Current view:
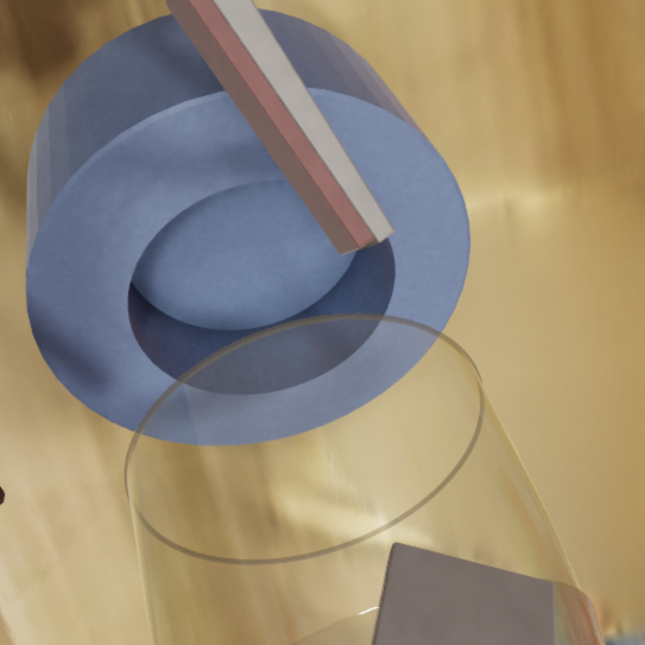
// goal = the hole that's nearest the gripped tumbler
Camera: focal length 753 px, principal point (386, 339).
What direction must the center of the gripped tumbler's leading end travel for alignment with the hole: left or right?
right
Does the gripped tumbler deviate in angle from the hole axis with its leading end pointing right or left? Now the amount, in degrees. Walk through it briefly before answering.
Leading end at (315, 453)
30 mm back along its center line: (357, 582)
If it were straight, that would be at (359, 582)
The difference has a component of 1.8 px left
At about 5.75 px/mm, that's 1.8 / 5.75 = 0.3 mm
Its tail end leans asin(0.3 / 30) = 1° that way, so its leading end points right
Answer: right, 1°
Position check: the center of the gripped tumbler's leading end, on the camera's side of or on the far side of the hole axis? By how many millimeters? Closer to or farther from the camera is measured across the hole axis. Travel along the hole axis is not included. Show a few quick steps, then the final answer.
Leading end at (315, 453), hole at (268, 298)
Gap along the axis ≈ 70.9 mm
Pushed straight in, it lands at (247, 253)
Its miss has a component of 49.3 px towards the camera
Scale that way ≈ 2.86 px/mm
Offset = 49.3 / 2.86 = 17.2 mm
Answer: camera's side, 17.2 mm
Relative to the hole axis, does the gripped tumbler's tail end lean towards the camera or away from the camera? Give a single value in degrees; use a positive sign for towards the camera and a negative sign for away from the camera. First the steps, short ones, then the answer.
If it were straight, the gripped tumbler would be seen about 52° from end-on
It's seen about 52° from end-on
Its tail end leans 52 - 52 = 0°
Answer: 0
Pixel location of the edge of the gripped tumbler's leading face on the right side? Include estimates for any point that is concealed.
(484, 394)
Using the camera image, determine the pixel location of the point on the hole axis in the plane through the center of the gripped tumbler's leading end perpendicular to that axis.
(337, 496)
